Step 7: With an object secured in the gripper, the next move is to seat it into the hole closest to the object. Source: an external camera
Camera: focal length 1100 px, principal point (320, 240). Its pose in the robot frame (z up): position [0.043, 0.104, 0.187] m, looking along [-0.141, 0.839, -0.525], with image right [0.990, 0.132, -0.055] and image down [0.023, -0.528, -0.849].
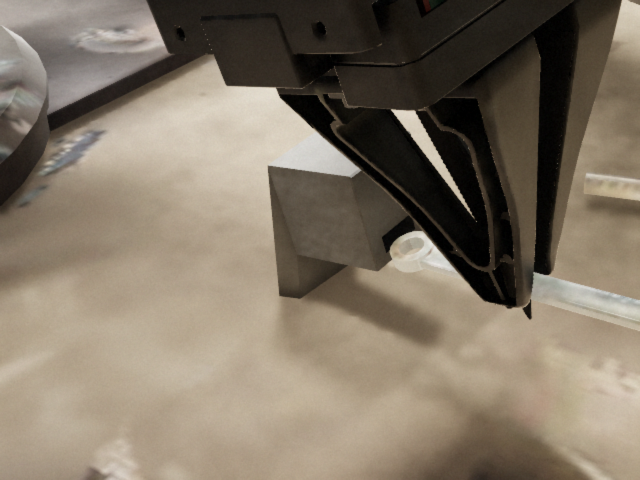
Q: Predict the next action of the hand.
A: Swing the object's rear end 4 degrees toward the top of the picture, pivoting on its leading end. Turn it 9 degrees clockwise, as seen from its rear end. Move the object 3.9 mm toward the top of the picture and 4.4 mm further from the camera. Then slide it straight in.

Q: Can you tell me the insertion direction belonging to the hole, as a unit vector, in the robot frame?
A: [-0.80, 0.56, -0.20]

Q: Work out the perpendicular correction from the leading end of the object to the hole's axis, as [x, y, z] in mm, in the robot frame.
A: [3.1, 4.9, 1.0]

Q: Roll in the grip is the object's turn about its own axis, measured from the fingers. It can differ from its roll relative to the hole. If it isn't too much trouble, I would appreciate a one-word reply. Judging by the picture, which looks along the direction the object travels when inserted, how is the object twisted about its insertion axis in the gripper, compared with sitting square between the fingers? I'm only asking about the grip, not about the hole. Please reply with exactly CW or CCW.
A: CCW

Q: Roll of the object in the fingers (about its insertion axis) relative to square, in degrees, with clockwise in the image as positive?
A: -8°

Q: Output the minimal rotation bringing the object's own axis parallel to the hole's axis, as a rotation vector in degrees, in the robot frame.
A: [-2, -3, 1]
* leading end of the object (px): (396, 246)
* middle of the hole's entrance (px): (398, 232)
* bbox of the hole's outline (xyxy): [381, 213, 415, 253]
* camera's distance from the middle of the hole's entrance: 30.8 cm
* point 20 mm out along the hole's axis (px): (455, 243)
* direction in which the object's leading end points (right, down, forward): [-0.71, -0.20, 0.68]

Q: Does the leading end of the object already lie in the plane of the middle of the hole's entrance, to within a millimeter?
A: no
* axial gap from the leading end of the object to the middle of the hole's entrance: 3.7 mm
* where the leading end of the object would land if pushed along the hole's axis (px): (386, 244)
